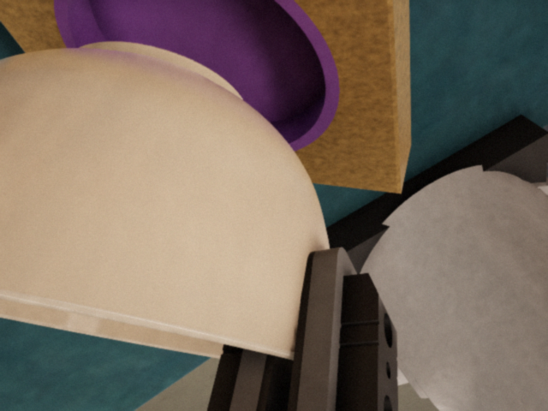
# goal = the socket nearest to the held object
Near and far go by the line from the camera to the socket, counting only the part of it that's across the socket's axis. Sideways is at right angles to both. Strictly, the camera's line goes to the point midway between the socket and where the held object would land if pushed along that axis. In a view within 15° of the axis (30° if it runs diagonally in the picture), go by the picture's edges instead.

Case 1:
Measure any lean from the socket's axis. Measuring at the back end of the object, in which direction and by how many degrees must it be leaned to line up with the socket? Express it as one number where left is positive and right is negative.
+9.8°

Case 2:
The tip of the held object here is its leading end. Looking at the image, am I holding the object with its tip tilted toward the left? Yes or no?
Yes

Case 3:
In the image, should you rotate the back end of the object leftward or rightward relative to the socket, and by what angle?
Leftward, 9.8°

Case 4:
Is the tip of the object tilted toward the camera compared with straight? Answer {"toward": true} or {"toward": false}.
{"toward": true}

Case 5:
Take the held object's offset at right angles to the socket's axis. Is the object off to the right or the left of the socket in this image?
The left

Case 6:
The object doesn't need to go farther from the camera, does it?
Yes, it does.
